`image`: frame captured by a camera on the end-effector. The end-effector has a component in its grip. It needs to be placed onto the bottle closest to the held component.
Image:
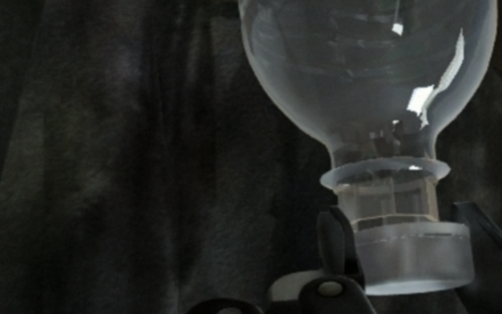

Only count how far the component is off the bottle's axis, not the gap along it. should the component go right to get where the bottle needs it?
no

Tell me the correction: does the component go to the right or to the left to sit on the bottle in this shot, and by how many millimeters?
To the left, 3.4 millimeters

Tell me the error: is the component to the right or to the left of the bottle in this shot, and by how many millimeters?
To the right, 3.4 millimeters

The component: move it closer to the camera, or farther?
Farther

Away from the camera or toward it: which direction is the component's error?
Toward the camera.

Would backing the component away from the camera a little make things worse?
No
